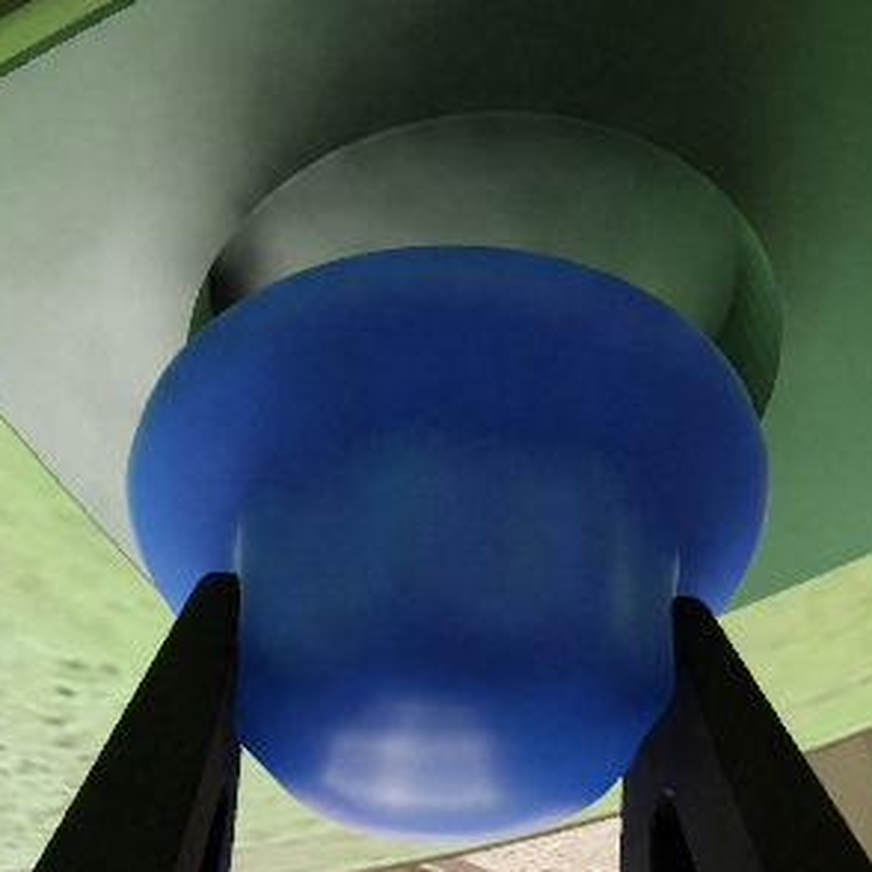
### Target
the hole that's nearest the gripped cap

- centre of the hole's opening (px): (489,387)
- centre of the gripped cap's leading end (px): (448,513)
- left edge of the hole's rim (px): (192,412)
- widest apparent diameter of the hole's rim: 598 px
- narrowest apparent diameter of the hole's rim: 467 px
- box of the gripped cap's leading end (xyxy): [132, 245, 761, 693]
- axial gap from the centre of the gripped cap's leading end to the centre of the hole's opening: 16 mm
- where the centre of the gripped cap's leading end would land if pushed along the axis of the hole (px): (440,397)
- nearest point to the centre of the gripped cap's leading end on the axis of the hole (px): (503,502)
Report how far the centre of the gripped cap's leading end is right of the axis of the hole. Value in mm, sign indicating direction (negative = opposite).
-5
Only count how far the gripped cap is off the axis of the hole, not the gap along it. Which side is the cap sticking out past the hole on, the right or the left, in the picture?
left
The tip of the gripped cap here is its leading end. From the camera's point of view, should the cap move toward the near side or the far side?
Toward the near side.
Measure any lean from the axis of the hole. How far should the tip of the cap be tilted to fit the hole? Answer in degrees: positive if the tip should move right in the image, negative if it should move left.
-2°
